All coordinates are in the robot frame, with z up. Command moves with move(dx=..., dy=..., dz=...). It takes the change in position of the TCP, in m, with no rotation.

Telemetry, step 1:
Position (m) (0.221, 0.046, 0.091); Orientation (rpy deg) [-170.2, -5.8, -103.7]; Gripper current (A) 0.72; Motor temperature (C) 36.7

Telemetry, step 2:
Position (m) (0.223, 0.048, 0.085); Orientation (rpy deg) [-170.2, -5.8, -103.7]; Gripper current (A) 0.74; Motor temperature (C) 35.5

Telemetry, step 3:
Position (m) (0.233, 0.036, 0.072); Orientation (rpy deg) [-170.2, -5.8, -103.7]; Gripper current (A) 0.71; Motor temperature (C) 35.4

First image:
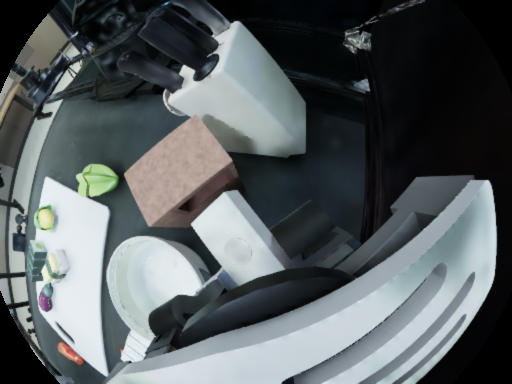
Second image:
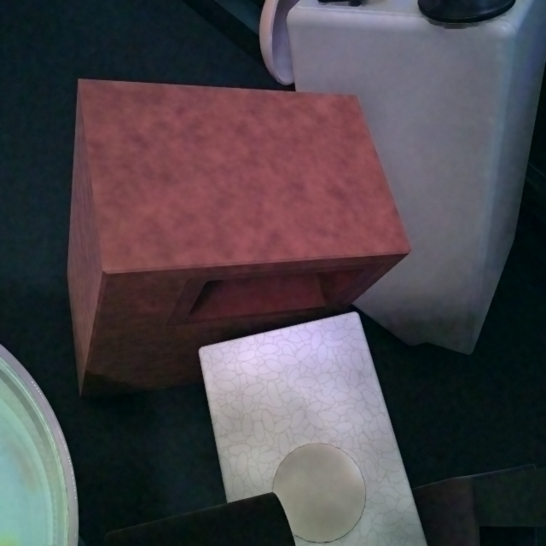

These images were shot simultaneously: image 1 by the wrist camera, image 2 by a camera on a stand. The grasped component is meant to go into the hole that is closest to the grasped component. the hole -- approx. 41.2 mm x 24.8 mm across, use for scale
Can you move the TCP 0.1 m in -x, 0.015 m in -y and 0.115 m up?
move(dx=-0.100, dy=-0.015, dz=0.115)
